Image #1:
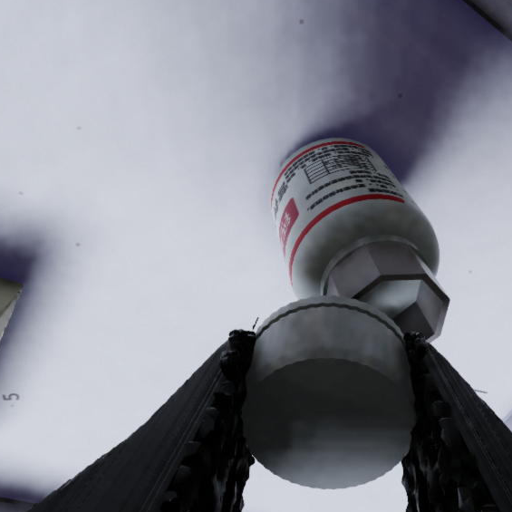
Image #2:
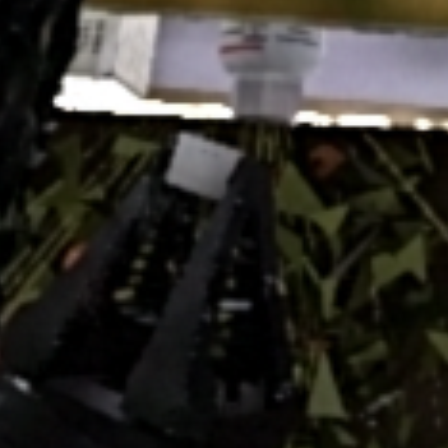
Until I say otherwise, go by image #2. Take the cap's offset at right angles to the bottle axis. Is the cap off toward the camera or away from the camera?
away from the camera

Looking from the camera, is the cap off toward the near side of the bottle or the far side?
Far side

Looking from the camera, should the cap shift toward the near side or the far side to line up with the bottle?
Near side

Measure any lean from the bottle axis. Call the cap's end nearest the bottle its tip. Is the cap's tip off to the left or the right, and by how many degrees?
The right, 14.1°

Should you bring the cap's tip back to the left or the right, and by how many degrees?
The left, 14.1°

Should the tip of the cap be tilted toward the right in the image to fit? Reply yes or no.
no

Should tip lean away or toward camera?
away

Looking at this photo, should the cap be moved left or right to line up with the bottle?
It should be moved right.

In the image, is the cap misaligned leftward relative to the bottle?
Yes
